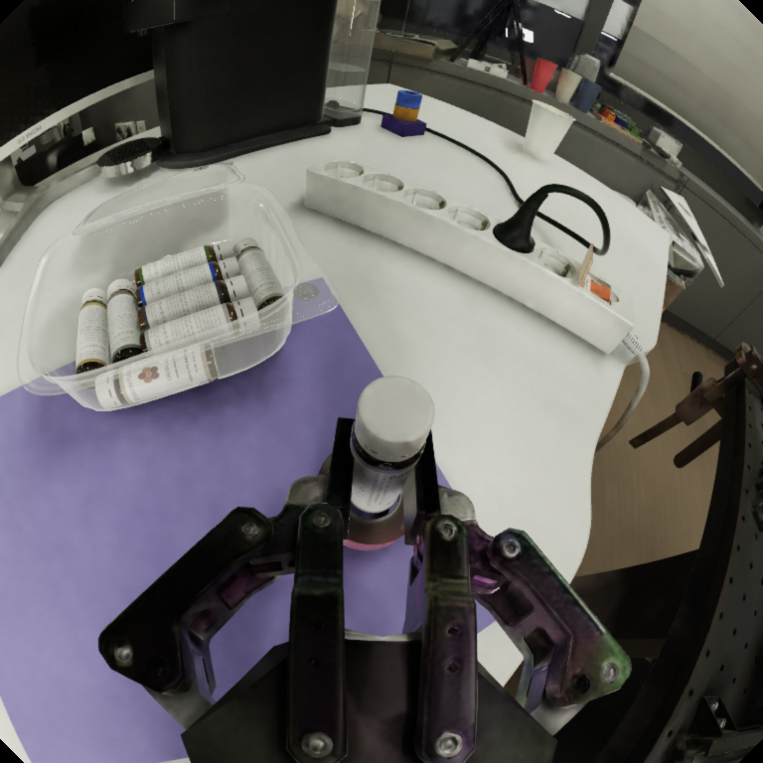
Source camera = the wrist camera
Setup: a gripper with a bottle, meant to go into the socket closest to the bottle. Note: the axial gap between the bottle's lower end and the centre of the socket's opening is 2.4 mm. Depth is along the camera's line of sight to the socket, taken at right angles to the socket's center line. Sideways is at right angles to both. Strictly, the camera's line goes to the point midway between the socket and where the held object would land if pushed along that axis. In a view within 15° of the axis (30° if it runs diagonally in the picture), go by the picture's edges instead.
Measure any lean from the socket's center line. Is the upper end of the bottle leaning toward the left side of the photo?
Yes
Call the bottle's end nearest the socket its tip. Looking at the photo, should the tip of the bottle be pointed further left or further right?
It should be pointed further left.
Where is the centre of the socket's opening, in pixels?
(372, 491)
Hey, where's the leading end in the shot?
(372, 490)
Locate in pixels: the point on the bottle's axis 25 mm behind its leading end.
(377, 471)
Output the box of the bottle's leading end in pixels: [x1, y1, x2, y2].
[346, 466, 397, 514]
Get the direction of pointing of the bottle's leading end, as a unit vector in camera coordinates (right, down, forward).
[-0.11, 0.56, 0.82]
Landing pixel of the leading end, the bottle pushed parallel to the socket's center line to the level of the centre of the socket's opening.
(371, 491)
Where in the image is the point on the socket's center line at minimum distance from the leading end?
(372, 489)
